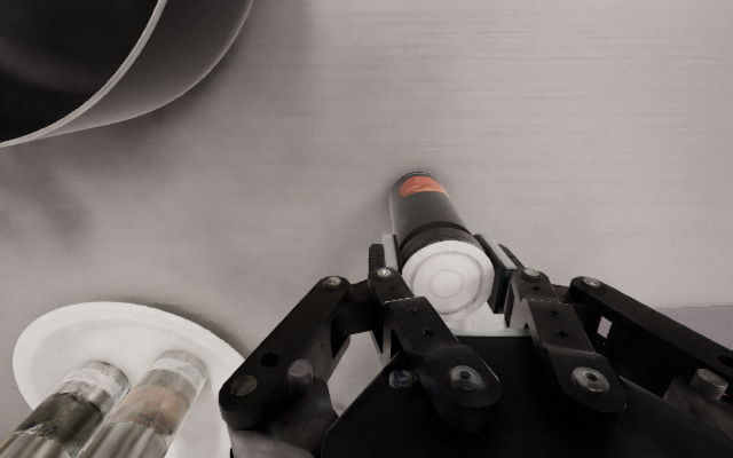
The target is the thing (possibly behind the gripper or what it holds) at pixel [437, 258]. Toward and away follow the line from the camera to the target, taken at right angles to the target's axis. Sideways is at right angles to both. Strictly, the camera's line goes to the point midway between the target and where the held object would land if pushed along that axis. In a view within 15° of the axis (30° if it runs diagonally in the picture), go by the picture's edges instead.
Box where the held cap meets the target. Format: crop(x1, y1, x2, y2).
crop(350, 180, 520, 350)
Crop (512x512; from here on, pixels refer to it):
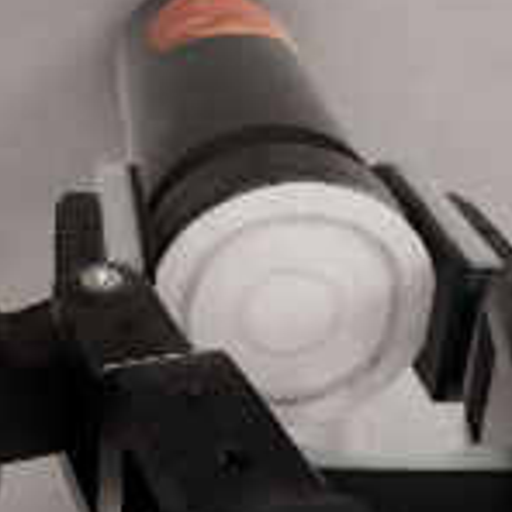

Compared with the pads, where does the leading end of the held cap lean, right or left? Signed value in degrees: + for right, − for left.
0

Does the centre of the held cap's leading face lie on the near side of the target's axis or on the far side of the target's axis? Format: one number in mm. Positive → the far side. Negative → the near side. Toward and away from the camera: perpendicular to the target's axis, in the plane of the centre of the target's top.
-3.6

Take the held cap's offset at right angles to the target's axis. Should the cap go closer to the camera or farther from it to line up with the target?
Farther

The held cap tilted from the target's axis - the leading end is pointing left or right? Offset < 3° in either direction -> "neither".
neither
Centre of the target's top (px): [263, 236]
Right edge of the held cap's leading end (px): [403, 221]
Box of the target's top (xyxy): [140, 124, 388, 337]
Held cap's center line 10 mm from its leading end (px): [285, 302]
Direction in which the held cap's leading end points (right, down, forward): [0.00, -0.43, 0.91]
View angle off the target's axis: 32°
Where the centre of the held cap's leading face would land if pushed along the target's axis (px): [255, 219]
